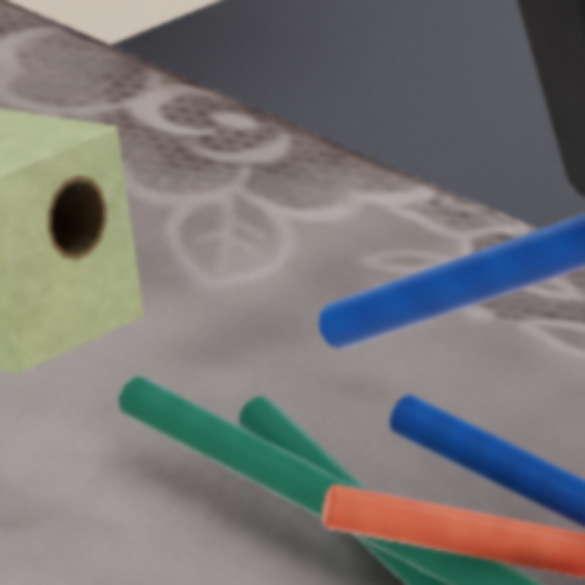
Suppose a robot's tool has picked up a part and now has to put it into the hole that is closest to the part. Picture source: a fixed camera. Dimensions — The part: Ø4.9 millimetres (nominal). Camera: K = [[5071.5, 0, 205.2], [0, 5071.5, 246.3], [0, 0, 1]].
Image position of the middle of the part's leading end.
(335, 326)

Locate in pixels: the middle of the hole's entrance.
(77, 217)

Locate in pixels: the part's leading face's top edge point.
(335, 303)

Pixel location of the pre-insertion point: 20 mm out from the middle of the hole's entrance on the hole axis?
(216, 241)

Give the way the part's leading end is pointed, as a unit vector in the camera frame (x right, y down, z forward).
[-0.57, 0.22, 0.79]

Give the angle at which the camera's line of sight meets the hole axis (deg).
45.4°

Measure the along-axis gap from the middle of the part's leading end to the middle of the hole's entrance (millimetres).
31.5 mm

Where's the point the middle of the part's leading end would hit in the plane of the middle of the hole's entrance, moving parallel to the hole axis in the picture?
(113, 286)

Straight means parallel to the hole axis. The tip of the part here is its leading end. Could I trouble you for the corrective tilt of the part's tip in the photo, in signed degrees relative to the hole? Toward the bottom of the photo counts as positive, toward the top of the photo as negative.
-17.9°

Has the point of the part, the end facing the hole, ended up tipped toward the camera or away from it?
Away from it

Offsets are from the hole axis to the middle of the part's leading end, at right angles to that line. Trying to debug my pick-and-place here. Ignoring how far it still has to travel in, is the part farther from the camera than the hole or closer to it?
Farther

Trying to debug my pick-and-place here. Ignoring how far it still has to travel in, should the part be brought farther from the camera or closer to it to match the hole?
Closer
